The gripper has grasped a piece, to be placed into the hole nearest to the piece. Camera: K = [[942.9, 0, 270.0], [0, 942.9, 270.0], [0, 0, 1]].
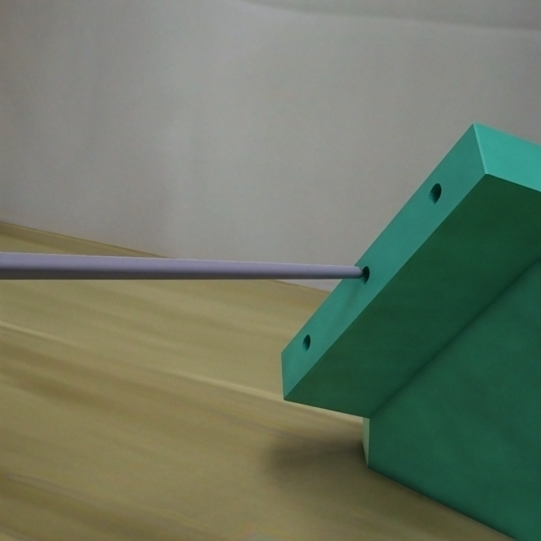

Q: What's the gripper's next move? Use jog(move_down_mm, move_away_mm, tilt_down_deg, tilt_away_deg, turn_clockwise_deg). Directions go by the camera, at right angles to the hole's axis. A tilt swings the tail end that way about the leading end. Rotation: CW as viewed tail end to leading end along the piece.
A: jog(0.5, -0.2, -10, 19, 0)
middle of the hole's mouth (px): [364, 276]
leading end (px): [359, 272]
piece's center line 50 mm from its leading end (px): [237, 270]
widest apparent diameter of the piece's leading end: 12 px
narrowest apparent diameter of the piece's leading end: 9 px
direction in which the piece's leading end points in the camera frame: [0.78, 0.01, 0.63]
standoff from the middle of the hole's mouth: 2.1 mm
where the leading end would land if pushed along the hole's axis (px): [364, 274]
